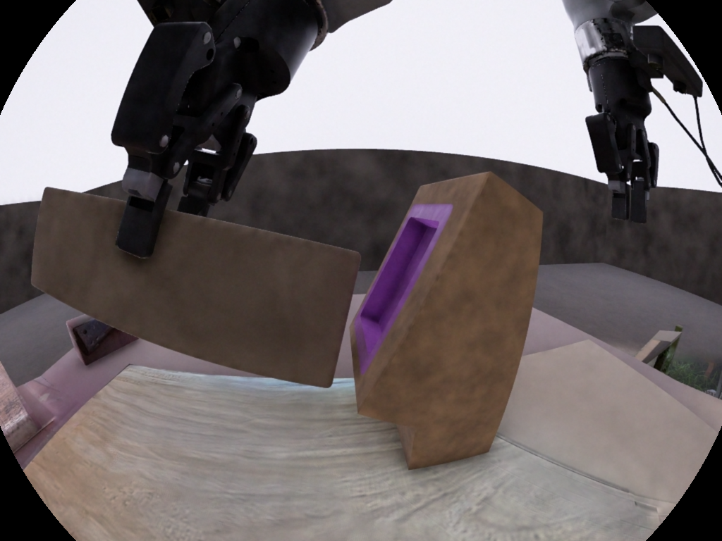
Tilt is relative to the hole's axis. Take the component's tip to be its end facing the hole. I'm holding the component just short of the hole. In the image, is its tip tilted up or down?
Up
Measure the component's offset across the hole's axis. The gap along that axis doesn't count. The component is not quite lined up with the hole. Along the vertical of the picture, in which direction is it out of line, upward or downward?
Downward
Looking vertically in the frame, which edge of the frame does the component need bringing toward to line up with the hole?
The top edge
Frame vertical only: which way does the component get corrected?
Toward the top
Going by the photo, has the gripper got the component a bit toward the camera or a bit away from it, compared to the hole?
A bit away from the camera, 9 mm.
